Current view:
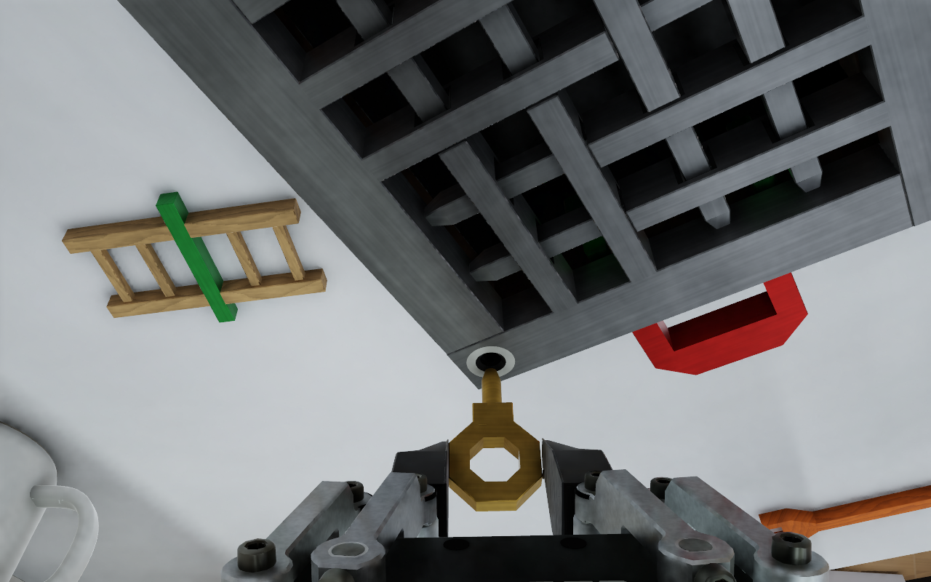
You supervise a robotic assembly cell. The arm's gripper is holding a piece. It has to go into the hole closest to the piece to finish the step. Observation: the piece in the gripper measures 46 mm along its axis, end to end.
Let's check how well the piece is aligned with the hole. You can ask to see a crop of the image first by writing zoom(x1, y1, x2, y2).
zoom(390, 320, 550, 480)
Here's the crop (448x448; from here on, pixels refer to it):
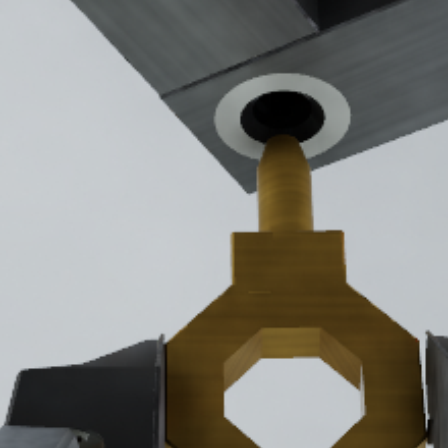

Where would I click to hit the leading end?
(282, 142)

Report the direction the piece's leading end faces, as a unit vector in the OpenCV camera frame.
[-0.01, -0.75, 0.67]

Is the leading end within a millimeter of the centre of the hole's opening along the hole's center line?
Yes

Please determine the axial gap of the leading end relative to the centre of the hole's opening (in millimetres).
0.8 mm

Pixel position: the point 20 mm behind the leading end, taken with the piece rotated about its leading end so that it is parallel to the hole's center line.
(290, 290)

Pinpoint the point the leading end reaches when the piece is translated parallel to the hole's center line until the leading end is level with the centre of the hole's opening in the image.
(282, 137)

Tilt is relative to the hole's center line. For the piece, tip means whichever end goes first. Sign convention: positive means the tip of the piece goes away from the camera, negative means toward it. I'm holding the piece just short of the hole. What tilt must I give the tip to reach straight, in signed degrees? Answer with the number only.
4

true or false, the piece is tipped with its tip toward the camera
true

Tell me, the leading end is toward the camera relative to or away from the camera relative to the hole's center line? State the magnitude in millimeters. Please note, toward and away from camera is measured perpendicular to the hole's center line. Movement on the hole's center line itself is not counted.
Away, 3.3 mm

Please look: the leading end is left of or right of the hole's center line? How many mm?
Left, 0.1 mm
